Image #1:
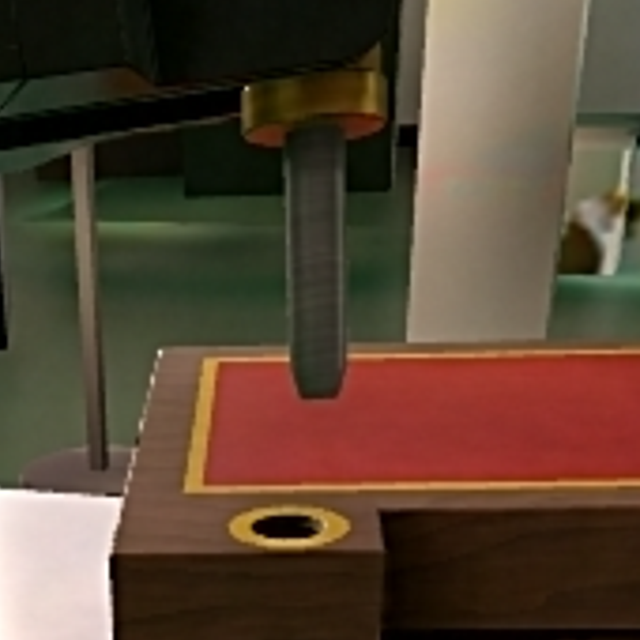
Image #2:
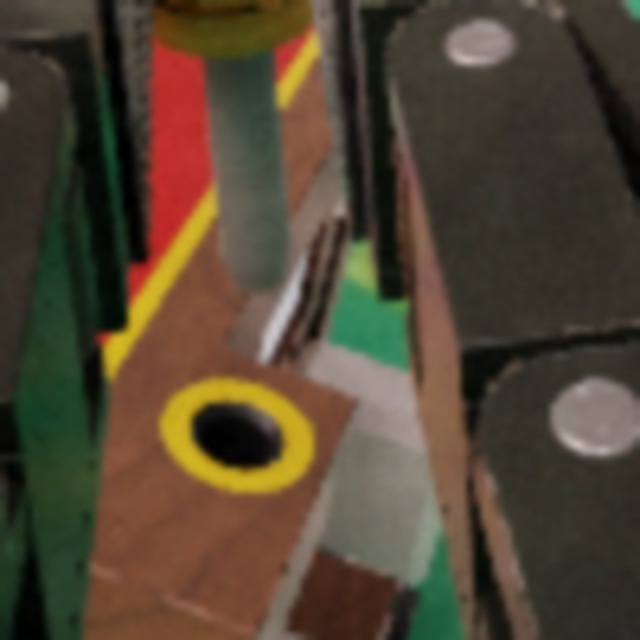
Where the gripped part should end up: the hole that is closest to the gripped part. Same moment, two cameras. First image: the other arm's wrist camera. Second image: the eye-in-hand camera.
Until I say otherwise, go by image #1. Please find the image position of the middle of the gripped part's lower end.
x=319, y=399

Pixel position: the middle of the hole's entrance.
x=288, y=526

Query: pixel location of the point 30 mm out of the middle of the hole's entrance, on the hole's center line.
x=295, y=211

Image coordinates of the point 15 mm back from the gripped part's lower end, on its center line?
x=316, y=235

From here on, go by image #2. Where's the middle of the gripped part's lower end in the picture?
x=259, y=281

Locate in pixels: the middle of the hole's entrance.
x=238, y=434

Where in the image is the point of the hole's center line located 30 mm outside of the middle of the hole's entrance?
x=312, y=121

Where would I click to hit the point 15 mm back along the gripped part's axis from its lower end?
x=244, y=119

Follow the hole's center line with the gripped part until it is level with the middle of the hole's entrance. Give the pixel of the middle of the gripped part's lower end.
x=230, y=405

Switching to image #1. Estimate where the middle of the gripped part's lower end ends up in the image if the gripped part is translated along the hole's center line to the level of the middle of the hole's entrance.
x=315, y=520

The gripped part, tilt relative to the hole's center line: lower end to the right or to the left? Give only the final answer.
Right

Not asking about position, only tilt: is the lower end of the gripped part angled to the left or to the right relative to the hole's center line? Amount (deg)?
3° right

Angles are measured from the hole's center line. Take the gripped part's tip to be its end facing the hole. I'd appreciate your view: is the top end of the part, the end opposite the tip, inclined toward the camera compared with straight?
No

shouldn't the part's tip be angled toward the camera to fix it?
no

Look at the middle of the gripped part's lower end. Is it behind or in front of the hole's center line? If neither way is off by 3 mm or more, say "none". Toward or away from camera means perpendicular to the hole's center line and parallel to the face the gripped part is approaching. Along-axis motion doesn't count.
none
